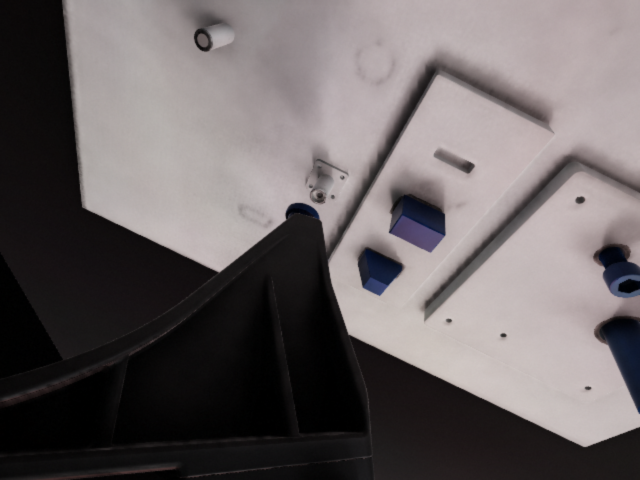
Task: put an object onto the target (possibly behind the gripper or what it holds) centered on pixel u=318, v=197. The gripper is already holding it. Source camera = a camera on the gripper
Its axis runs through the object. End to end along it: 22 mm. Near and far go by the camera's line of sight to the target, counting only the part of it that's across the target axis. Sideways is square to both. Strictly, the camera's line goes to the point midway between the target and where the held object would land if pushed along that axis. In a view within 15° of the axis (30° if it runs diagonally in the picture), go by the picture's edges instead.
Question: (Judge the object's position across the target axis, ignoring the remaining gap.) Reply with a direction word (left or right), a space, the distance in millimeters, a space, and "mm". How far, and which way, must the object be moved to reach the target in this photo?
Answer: right 2.1 mm
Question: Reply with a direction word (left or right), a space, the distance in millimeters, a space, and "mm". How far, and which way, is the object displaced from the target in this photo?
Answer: left 2.1 mm
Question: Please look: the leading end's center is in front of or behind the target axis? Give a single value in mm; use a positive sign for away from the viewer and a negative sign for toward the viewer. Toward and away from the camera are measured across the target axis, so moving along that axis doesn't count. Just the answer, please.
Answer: -1.2
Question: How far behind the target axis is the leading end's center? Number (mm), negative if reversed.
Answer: -1.2
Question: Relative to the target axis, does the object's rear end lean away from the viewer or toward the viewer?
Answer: away
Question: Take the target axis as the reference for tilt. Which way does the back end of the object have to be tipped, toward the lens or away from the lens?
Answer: Toward the lens
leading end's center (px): [303, 214]
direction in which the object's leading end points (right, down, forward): [0.26, -0.77, 0.58]
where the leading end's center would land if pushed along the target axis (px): [315, 193]
